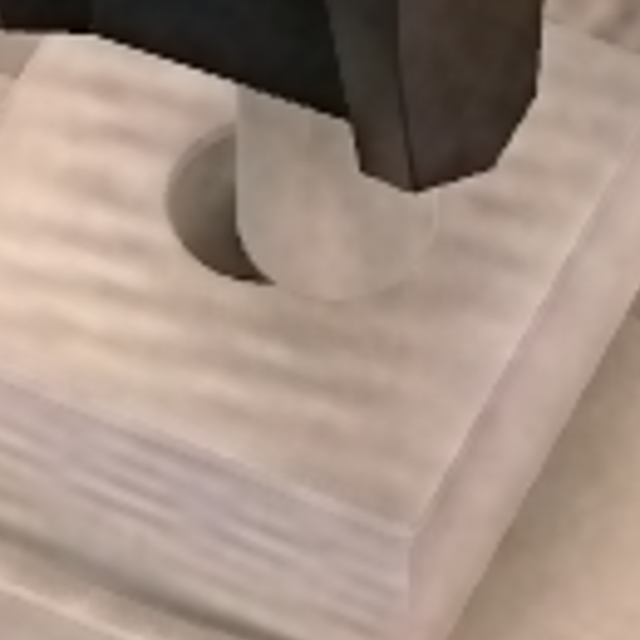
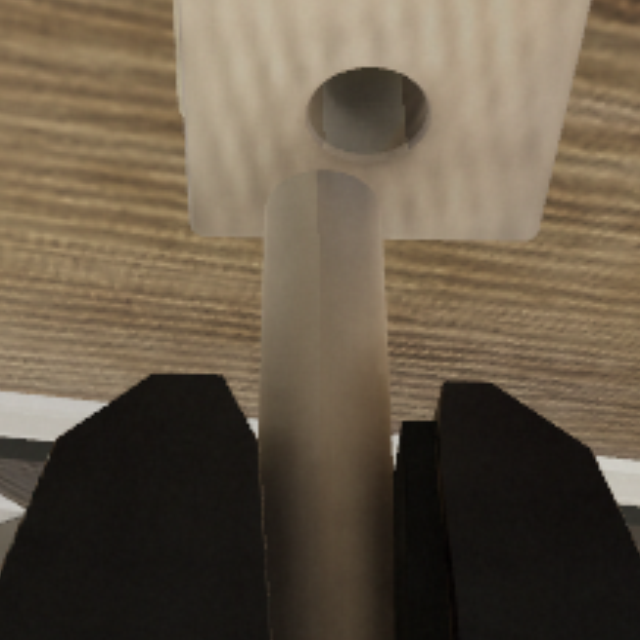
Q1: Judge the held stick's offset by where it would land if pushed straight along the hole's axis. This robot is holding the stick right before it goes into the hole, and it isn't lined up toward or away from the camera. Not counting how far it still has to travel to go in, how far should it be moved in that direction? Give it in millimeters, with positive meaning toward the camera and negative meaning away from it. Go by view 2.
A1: +4.9 mm
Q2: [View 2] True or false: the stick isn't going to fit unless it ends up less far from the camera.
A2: True
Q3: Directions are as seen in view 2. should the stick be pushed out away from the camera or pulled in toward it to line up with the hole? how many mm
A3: pulled in toward the camera, 4.9 mm
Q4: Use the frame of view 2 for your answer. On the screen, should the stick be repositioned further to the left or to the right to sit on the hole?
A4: It should be repositioned further to the right.
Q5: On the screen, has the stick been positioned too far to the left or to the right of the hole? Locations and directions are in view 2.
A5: It has been positioned too far to the left.
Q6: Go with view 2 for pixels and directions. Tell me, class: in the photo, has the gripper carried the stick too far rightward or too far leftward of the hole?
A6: It has carried it too far leftward.
